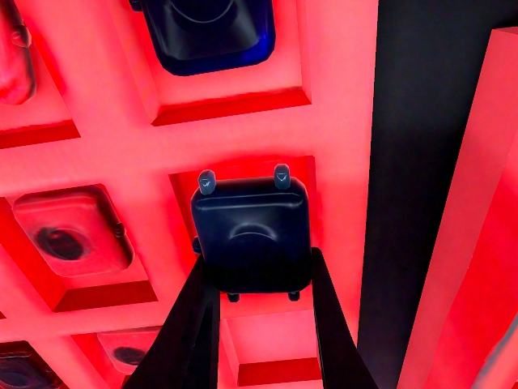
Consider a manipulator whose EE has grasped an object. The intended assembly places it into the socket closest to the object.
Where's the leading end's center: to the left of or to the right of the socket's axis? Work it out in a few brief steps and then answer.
Leading end at (256, 232), socket at (253, 235)
Gap along the axis ≈ 11.7 mm
Pushed straight in, it lands at (255, 210)
Its miss has a component of 2.4 px to the right
Scale that way ≈ 2.74 px/mm
Offset = 2.4 / 2.74 = 0.9 mm
Answer: Right
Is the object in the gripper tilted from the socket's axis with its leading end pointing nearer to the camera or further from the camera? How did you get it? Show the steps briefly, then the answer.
If it were straight, the object would be seen about 40° from end-on
It's seen about 38° from end-on
Its rear end leans 40 - 38 = 2° nearer to the camera, so its leading end points further from the camera
Answer: Further
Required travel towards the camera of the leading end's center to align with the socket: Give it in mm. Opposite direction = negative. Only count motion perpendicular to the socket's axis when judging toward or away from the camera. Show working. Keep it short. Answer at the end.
Leading end at (256, 232), socket at (253, 235)
Gap along the axis ≈ 11.7 mm
Pushed straight in, it lands at (255, 210)
Its miss has a component of 24.4 px nearer to the camera
Scale that way ≈ 2.16 px/mm
Offset = 24.4 / 2.16 = 11.3 mm
Answer: -11.3
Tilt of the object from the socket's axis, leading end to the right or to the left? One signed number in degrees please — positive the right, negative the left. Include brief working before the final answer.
Leading end at (256, 232)
10 mm back along its center line: (253, 253)
If it were straight, that would be at (256, 254)
The difference has a component of 3.5 px to the left
At about 3.36 px/mm, that's 3.5 / 3.36 = 1.0 mm
Its rear end leans asin(1.0 / 10) = 6° that way, so its leading end points to the right
Answer: +6
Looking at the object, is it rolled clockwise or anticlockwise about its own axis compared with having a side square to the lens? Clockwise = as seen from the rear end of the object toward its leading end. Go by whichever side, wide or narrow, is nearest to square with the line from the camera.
Anticlockwise
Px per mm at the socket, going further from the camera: 2.1
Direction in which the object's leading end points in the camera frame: [0.08, -0.52, 0.85]
